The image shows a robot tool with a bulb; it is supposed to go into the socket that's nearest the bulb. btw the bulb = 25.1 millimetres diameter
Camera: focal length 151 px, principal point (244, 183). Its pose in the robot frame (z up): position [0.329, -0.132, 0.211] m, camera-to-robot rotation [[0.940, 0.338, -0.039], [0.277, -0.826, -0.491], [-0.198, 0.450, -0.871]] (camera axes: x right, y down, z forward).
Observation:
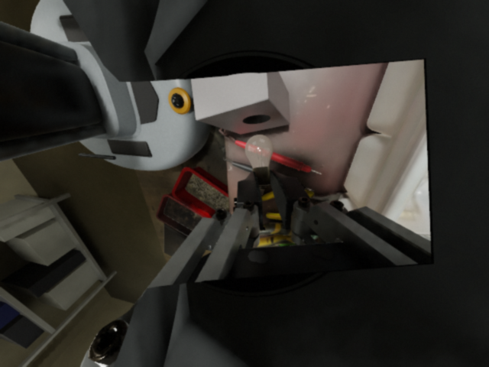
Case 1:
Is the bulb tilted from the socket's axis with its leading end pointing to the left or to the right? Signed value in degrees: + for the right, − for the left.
-1

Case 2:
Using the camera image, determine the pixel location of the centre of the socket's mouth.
(256, 119)

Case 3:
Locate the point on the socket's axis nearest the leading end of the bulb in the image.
(257, 136)

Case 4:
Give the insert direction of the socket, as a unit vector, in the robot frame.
[-0.41, 0.85, -0.34]

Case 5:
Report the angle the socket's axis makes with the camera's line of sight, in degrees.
74 degrees

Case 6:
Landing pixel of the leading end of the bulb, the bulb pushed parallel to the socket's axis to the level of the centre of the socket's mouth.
(256, 118)

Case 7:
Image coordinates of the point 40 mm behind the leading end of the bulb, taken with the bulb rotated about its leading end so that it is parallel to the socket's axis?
(261, 179)

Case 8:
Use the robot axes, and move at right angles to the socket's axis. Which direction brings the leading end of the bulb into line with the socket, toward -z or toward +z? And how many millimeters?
Unclear from this view: probably between 10 mm -z and 3 mm +z. I'd look again from closer, or from another side.

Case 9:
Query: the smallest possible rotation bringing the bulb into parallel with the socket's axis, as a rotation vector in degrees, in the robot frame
[7, 3, -2]

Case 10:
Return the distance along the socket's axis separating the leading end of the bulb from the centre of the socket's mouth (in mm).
15 mm

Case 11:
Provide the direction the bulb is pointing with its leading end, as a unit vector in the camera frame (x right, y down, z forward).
[-0.09, -1.00, 0.03]

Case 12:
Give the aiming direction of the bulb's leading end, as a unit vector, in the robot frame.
[-0.42, 0.78, -0.46]

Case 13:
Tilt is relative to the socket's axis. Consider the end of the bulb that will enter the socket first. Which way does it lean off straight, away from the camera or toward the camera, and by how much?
Away from the camera, 8°

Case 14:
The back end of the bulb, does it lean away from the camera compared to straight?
No

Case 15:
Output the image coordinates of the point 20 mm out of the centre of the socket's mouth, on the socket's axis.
(258, 142)

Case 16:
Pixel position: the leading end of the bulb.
(257, 135)

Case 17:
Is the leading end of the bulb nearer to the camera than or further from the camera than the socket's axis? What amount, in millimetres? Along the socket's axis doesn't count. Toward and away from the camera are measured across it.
Unclear from this view: somewhere between 16 mm nearer and 3 mm nearer. A closer look or another angle would help.
